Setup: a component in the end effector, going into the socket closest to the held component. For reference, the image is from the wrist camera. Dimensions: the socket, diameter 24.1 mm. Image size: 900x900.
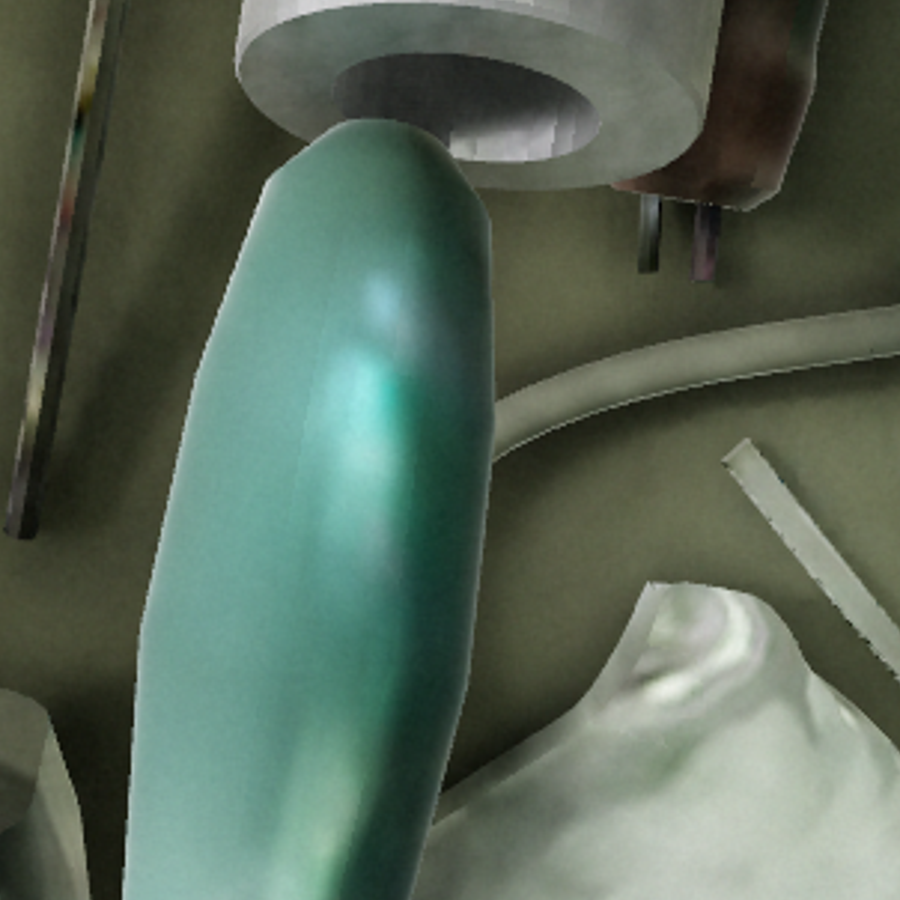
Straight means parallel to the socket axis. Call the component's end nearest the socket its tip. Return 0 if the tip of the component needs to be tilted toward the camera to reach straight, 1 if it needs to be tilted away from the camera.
0
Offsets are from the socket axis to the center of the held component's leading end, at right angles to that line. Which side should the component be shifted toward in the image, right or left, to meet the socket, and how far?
Right, 6.0 mm
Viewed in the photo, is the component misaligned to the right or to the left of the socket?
Left
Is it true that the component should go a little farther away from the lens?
No
